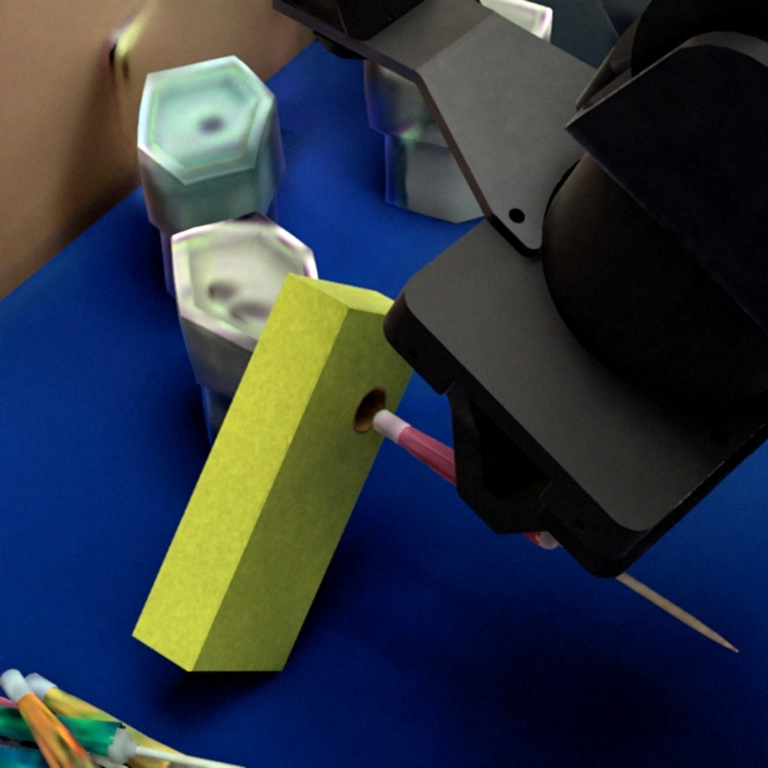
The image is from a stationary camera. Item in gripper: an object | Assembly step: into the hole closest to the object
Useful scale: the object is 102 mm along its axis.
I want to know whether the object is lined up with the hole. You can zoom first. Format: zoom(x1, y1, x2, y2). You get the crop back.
zoom(330, 330, 460, 460)
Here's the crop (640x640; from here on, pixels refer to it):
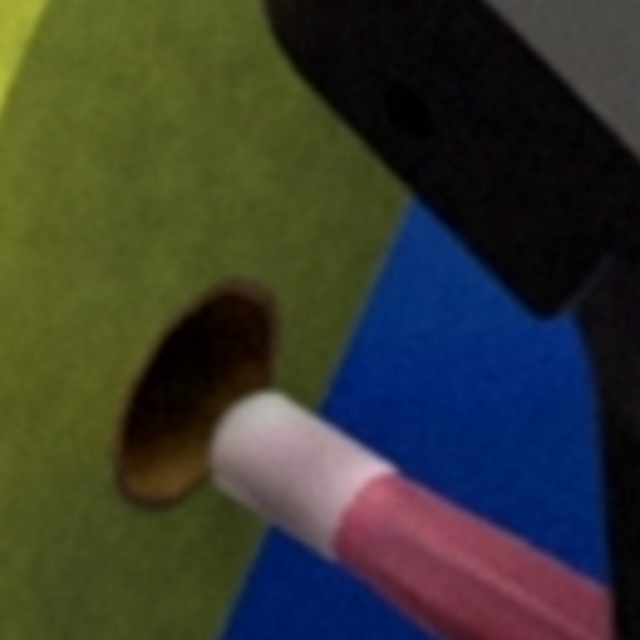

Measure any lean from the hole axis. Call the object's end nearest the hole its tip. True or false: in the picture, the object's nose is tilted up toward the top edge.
True

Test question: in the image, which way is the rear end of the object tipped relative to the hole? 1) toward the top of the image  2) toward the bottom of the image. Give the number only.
2

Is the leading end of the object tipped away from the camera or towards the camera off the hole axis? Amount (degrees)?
Towards, 4 degrees

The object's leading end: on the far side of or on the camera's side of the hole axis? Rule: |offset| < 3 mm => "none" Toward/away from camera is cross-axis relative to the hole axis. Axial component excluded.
none

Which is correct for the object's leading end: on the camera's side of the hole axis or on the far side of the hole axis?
Far side
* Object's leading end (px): (231, 429)
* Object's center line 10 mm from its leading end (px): (394, 536)
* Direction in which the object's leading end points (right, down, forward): [-0.76, -0.49, 0.44]
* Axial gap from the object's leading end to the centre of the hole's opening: 1.6 mm
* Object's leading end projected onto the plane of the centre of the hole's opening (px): (205, 414)
